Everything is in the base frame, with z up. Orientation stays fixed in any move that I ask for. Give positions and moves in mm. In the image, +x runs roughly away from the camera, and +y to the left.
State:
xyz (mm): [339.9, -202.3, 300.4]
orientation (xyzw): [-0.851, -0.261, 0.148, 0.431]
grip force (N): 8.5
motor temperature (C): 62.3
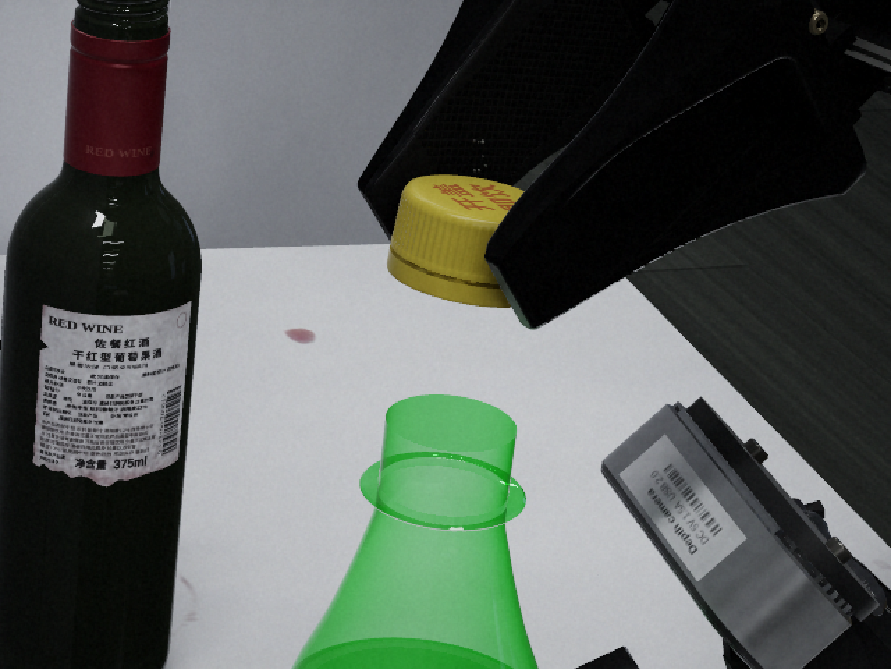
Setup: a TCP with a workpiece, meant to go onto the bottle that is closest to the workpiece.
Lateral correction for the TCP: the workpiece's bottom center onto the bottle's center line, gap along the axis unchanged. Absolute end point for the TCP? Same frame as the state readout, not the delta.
[339.6, -203.0, 300.4]

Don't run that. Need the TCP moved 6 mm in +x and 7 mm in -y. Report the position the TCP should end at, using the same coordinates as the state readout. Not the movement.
[345.9, -209.3, 300.4]
